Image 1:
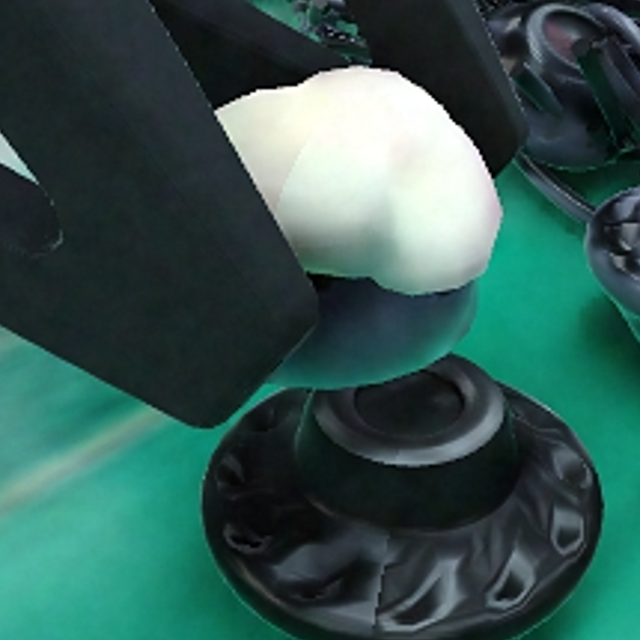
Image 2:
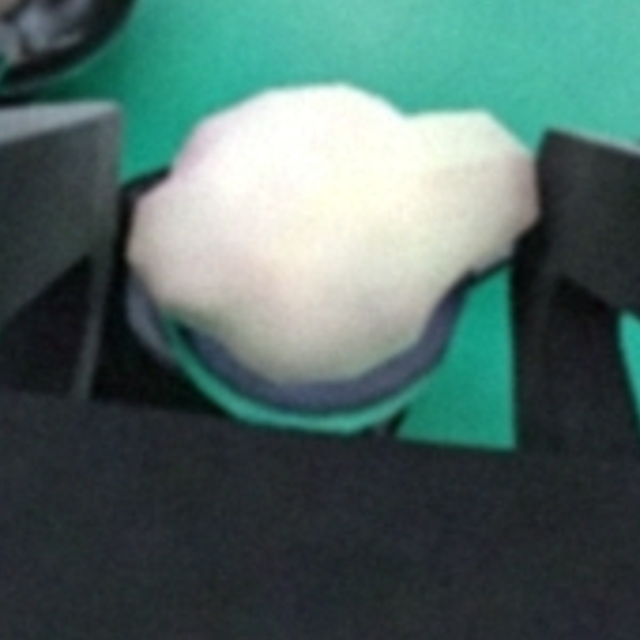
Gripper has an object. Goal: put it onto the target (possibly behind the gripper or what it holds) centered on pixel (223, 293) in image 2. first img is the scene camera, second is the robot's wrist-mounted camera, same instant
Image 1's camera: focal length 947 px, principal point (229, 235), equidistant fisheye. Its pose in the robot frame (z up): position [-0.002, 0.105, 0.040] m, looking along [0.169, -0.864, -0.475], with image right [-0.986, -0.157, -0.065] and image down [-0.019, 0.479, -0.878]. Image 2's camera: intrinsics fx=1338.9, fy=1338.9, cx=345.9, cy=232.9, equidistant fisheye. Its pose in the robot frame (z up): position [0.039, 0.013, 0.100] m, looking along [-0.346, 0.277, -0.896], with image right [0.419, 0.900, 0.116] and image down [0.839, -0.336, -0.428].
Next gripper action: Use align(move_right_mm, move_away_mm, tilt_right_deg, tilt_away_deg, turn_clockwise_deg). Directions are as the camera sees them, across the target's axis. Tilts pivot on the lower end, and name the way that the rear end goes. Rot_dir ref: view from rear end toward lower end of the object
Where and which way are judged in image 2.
align(-7.5, 4.0, 0, 1, 0)
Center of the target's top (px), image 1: (409, 395)
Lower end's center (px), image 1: (325, 296)
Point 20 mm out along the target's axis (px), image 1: (417, 201)
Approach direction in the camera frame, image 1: [0.06, 0.88, 0.47]
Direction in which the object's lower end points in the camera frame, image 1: [0.08, 0.88, 0.46]
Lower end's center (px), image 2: (310, 289)
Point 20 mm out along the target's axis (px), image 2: (231, 196)
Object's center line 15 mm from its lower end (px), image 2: (328, 212)
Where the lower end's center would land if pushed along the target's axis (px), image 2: (297, 346)
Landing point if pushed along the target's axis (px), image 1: (326, 422)
